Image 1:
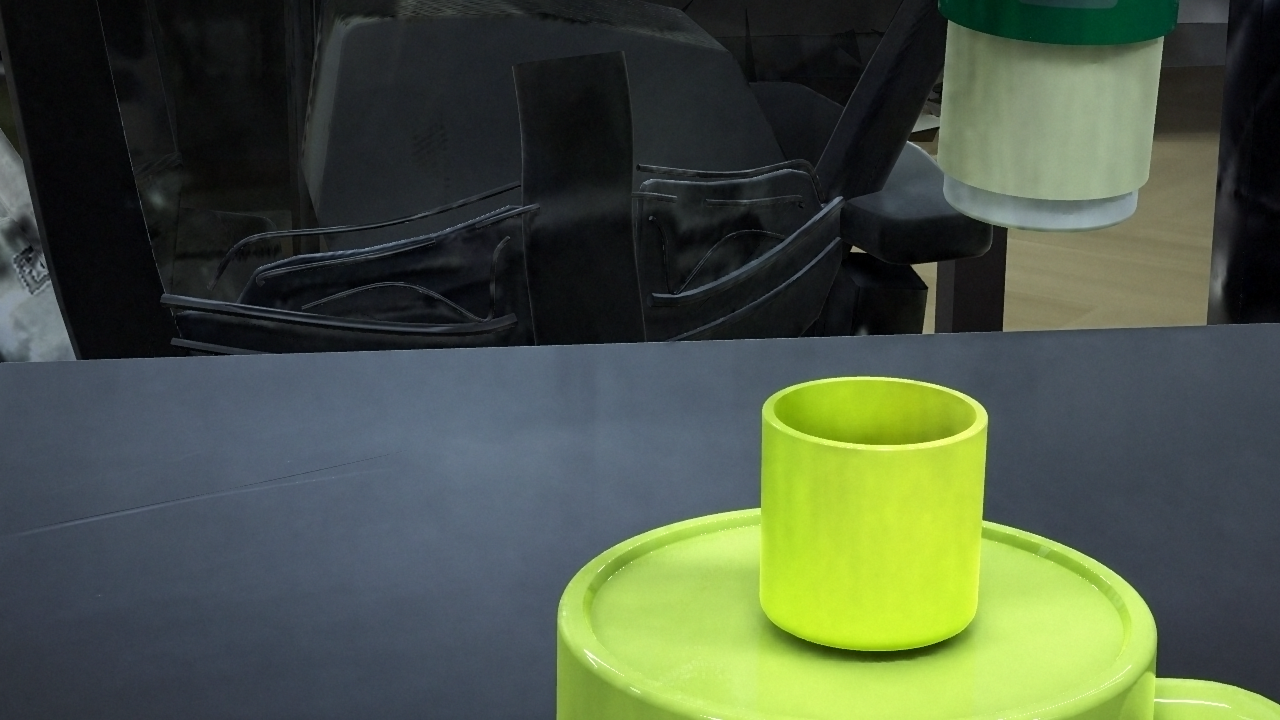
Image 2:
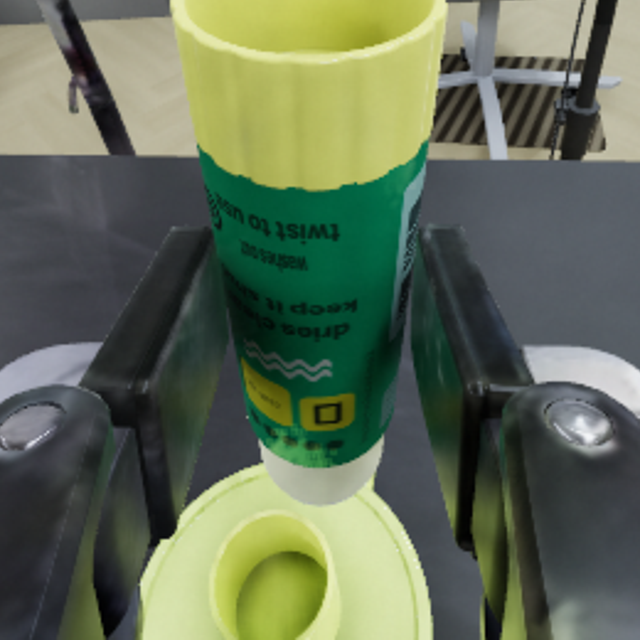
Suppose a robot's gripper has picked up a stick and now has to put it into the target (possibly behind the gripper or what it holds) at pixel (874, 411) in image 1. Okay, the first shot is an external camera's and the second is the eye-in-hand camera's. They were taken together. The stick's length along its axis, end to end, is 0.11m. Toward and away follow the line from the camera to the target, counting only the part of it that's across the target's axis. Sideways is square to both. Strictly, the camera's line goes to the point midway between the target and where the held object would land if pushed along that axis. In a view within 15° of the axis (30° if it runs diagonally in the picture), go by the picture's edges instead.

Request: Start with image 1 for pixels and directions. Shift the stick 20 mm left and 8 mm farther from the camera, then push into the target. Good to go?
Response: No. Swing the stick's top 2° left and 4° farther from the camera, pivoting on its leading end. Then make that move, and slide it straight in.
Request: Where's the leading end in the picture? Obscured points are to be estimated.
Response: (1038, 203)
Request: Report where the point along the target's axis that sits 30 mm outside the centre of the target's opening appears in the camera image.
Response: (882, 198)
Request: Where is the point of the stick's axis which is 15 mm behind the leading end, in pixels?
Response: (1049, 91)
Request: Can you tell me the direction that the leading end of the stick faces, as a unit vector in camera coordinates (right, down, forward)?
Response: [-0.03, 0.93, 0.37]
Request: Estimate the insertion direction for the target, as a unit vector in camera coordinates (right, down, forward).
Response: [-0.01, 0.95, 0.30]
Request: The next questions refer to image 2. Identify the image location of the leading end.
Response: (321, 449)
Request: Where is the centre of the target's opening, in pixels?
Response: (271, 577)
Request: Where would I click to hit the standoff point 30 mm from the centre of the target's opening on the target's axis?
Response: (250, 533)
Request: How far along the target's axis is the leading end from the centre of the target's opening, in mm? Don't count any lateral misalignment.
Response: 32 mm
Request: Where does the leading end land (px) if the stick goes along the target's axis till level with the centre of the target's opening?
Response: (333, 503)
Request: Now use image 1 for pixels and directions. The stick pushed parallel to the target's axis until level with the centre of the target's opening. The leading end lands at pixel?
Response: (1026, 438)
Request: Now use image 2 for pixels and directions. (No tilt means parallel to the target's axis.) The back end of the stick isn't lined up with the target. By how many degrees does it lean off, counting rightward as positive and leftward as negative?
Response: +4°
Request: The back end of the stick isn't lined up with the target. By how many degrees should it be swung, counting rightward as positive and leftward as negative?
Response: -4°
